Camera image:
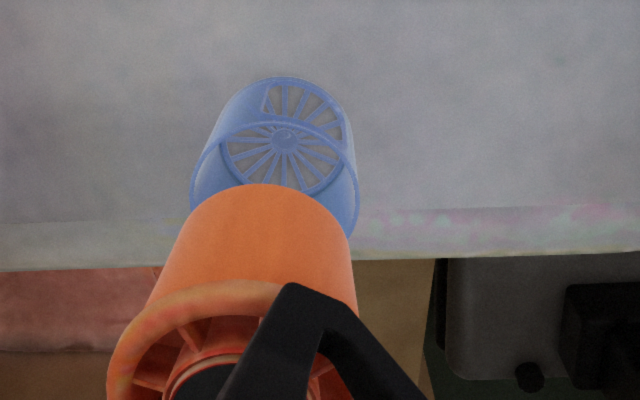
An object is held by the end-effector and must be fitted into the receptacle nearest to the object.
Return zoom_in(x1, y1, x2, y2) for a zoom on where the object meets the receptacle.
zoom_in(120, 40, 430, 350)
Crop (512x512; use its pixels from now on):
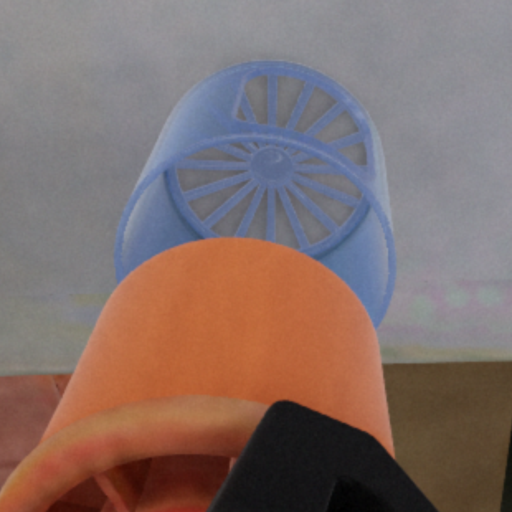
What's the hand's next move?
Shift the object 2 mm to the near side. Then slide it straight in.
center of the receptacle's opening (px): [255, 267]
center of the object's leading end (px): [237, 364]
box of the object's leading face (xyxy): [93, 235, 380, 477]
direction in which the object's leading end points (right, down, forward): [0.00, -0.47, 0.88]
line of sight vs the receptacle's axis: 28 degrees
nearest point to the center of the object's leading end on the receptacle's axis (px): [241, 354]
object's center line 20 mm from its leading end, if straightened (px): [225, 433]
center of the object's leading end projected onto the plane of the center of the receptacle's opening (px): [251, 276]
